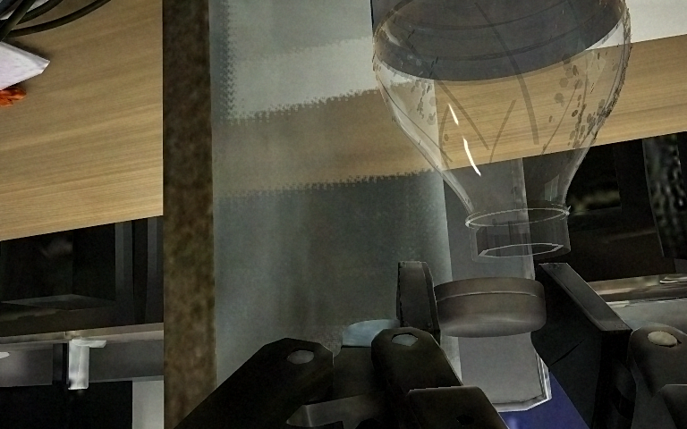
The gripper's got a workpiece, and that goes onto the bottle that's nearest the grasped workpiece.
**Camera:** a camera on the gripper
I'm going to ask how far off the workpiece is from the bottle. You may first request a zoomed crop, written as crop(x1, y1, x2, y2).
crop(340, 139, 630, 429)
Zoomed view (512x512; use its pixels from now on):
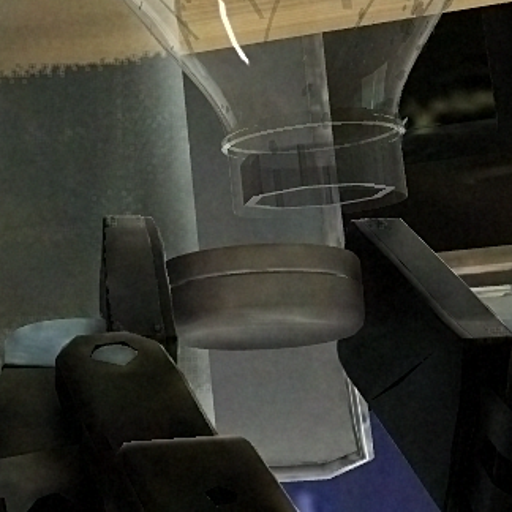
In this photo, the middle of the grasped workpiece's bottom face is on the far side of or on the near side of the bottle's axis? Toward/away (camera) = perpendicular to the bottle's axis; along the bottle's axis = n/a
Near side
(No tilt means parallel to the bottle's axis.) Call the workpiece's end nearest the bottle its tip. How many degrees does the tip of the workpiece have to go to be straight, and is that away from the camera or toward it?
6°, toward the camera
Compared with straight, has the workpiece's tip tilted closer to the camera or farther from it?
Farther from the camera.
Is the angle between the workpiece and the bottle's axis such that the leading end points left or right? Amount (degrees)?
Right, 1°
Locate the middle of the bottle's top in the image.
(318, 196)
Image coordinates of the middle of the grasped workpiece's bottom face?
(256, 264)
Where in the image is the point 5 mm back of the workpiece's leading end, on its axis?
(259, 302)
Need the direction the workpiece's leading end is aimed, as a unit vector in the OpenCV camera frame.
[-0.02, -0.95, 0.31]
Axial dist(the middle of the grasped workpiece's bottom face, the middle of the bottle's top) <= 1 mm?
No
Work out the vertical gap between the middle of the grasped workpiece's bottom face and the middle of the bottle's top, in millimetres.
10 mm
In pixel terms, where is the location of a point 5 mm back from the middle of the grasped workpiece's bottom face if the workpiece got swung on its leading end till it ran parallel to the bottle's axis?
(260, 302)
